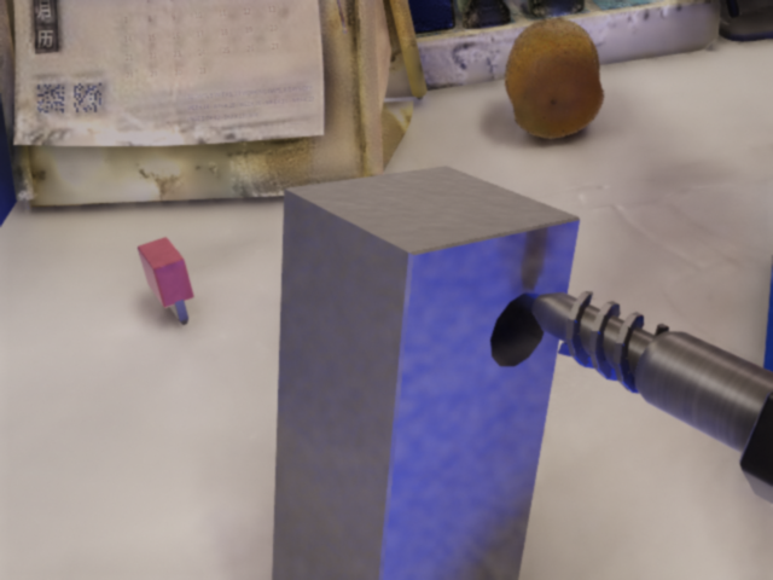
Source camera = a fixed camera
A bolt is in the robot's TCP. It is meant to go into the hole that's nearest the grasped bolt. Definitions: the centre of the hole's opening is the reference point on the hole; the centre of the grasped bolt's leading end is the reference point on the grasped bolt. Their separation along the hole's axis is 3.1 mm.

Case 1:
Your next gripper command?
Move the bolt 5.9 mm down in the image and 2.9 mm away from the camera. Then guide it straight in.

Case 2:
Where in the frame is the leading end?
(538, 304)

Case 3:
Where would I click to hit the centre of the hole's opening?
(519, 330)

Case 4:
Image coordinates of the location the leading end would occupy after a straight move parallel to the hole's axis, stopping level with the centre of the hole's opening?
(526, 298)
